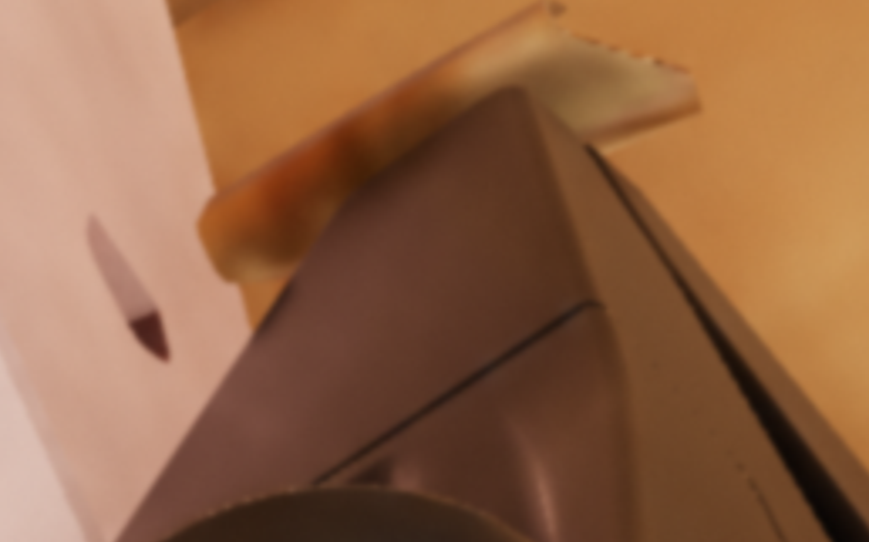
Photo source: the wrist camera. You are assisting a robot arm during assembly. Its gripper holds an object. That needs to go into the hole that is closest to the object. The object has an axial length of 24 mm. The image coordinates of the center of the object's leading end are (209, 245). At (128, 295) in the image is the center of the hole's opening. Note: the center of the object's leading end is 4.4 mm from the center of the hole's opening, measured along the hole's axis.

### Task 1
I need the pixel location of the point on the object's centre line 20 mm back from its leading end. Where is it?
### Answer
(602, 81)
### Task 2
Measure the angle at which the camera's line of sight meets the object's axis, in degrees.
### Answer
71°
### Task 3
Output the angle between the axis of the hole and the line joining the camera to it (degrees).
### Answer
75°
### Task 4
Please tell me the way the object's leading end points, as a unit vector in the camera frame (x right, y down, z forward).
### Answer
[-0.90, 0.40, 0.20]
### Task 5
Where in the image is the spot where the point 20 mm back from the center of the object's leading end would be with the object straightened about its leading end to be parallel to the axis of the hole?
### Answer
(610, 83)
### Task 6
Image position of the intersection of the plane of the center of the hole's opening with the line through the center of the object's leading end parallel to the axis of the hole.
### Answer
(122, 280)
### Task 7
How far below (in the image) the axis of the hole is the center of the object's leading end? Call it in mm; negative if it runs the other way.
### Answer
-1
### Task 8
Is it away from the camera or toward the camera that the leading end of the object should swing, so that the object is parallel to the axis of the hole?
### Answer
toward
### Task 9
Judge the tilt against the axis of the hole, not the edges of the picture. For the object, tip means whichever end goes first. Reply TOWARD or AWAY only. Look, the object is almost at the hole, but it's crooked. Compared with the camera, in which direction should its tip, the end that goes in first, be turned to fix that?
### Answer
TOWARD
